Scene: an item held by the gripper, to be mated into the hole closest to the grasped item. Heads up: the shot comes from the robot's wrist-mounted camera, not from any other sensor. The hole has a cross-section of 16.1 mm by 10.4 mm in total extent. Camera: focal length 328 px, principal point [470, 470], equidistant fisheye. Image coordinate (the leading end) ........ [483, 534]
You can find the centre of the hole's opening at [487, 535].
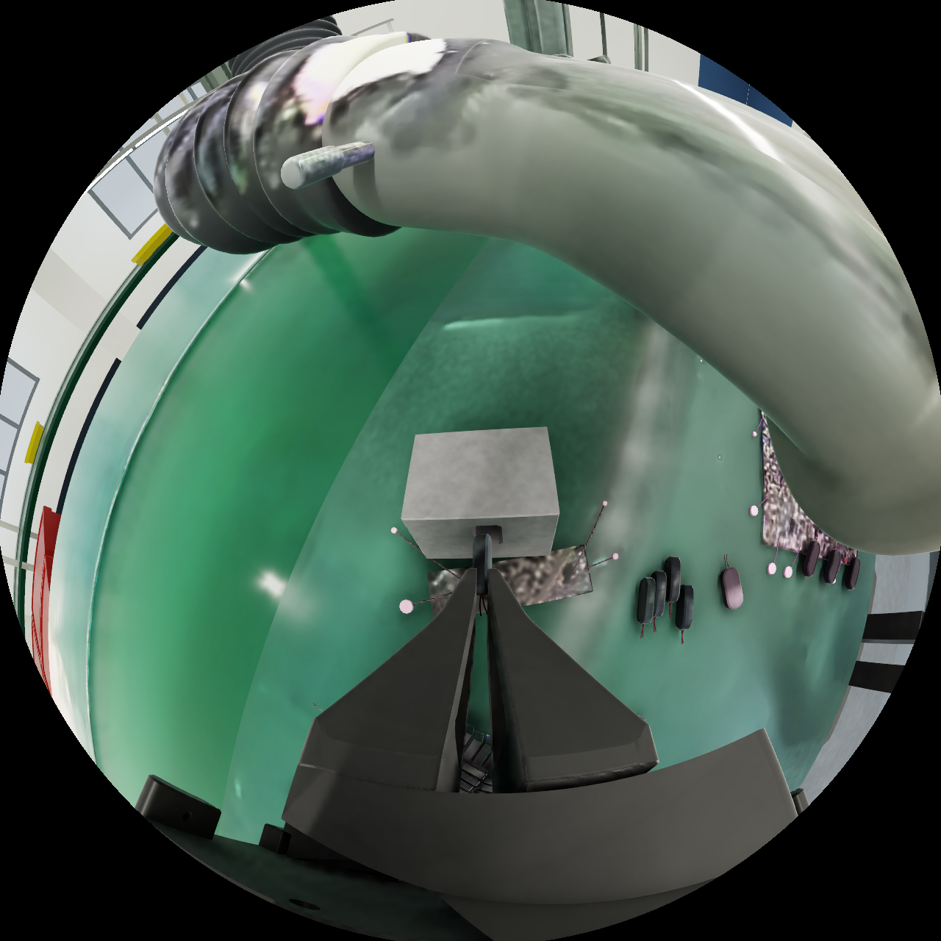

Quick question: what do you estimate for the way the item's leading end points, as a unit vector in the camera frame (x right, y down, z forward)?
[0.03, -0.91, 0.42]

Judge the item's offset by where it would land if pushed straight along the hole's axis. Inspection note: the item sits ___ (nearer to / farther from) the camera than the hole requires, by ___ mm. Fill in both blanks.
Nearer to, 2.0 mm

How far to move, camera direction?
2.0 mm away from the camera.

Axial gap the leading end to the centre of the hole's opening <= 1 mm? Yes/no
Yes

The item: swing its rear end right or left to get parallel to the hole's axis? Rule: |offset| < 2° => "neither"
neither

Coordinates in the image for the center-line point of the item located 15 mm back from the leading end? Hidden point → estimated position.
[482, 576]

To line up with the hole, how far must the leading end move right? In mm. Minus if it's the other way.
1.7

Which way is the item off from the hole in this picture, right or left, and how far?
Left, 1.7 mm

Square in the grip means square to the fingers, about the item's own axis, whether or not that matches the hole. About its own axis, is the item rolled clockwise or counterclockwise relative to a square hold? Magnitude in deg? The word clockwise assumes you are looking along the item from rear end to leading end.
Counterclockwise, 11°

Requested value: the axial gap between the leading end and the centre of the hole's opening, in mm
0.4 mm

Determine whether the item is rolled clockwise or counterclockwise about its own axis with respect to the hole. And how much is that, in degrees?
Counterclockwise, 5°

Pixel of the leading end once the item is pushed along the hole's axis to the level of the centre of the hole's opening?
[483, 533]

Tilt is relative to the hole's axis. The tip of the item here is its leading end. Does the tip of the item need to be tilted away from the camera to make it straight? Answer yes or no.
yes

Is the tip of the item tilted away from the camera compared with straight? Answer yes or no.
no

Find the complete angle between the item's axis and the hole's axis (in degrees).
11°
